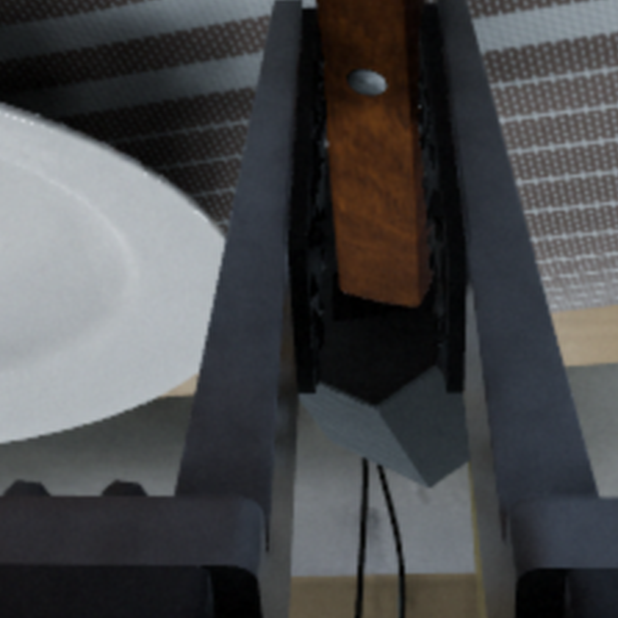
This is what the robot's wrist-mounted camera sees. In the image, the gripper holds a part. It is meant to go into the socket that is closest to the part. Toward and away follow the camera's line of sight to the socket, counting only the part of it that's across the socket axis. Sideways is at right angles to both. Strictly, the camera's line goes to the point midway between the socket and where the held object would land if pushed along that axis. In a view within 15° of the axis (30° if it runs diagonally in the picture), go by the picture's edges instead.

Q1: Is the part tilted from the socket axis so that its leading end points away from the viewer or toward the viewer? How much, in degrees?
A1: Away, 7°

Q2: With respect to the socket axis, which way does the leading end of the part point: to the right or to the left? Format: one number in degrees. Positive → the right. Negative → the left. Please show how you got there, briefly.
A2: Leading end at x=388, y=281
50 mm back along its center line: x=378, y=104
If it were straight, that would be at x=291, y=112
The difference has a component of 78.4 px to the right
At about 6.54 px/mm, that's 78.4 / 6.54 = 12.0 mm
Its tail end leans asin(12.0 / 50) = 14° that way, so its leading end points to the left
Answer: -14

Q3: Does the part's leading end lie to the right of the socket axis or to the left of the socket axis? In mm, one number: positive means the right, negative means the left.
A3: 2.8

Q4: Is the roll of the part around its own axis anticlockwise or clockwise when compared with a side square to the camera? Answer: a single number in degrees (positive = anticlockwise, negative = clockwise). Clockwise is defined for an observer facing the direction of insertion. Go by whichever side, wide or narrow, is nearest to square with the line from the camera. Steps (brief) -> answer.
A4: Across its leading end, its midline runs from x=347, y=274 to x=429, y=289
Square to the camera, that would run from x=346, y=283 to x=430, y=280
So it's rolled about 14° clockwise
Answer: -14

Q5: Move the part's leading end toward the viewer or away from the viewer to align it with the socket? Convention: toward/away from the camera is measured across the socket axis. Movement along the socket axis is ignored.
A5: Away

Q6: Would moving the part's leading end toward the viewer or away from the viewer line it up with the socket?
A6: Away

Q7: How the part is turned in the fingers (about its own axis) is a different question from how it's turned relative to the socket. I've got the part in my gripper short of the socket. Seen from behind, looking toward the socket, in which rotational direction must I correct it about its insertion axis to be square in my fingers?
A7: Counter-clockwise

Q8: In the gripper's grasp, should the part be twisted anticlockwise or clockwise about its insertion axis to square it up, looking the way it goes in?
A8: Anticlockwise

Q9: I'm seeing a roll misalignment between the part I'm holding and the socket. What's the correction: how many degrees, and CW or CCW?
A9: 12° CCW

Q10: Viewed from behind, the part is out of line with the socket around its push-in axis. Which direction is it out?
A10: Clockwise

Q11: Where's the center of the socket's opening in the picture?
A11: x=375, y=290

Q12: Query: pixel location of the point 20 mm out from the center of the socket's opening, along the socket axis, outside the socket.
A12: x=340, y=230

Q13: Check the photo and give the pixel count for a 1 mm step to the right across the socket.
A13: 5.4

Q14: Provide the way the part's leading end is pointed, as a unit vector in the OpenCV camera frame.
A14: [0.10, 0.70, 0.71]

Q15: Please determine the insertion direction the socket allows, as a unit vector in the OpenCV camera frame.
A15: [0.36, 0.67, 0.65]

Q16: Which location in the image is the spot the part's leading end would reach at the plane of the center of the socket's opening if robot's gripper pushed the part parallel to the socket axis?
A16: x=396, y=296
